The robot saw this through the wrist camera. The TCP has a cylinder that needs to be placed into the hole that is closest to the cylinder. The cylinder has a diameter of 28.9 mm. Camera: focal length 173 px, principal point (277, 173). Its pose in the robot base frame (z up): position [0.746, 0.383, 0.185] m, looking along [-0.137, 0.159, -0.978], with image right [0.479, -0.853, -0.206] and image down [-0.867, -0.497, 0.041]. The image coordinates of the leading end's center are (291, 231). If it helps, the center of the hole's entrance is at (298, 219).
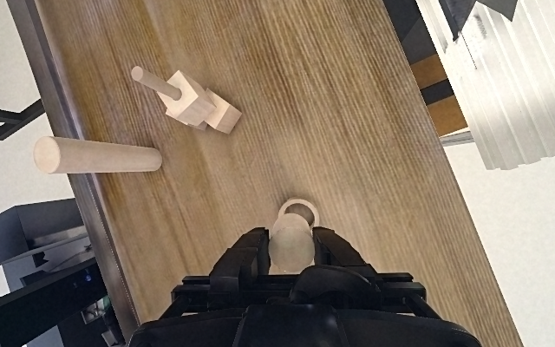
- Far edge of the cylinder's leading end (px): (285, 248)
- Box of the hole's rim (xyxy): [282, 203, 314, 235]
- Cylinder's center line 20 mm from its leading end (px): (291, 242)
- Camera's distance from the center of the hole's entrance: 17.8 cm
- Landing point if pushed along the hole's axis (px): (296, 217)
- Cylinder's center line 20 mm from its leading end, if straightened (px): (287, 242)
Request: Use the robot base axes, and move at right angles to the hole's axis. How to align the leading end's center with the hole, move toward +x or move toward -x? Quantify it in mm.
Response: 0 mm
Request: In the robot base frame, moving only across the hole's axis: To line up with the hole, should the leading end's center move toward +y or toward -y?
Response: -y
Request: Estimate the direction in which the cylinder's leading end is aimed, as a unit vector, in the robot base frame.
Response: [-0.06, 0.12, -0.99]
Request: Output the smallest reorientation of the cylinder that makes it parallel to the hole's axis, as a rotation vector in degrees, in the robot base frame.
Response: [-7, -3, 0]
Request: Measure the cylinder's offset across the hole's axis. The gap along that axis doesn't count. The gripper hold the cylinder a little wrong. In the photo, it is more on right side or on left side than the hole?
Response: Left side
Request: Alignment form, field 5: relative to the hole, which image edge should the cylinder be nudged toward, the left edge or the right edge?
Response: Right edge
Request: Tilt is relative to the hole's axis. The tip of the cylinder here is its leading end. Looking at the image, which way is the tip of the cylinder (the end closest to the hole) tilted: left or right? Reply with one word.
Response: left
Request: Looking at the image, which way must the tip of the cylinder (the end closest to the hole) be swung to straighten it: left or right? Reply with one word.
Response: right
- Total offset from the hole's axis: 3 mm
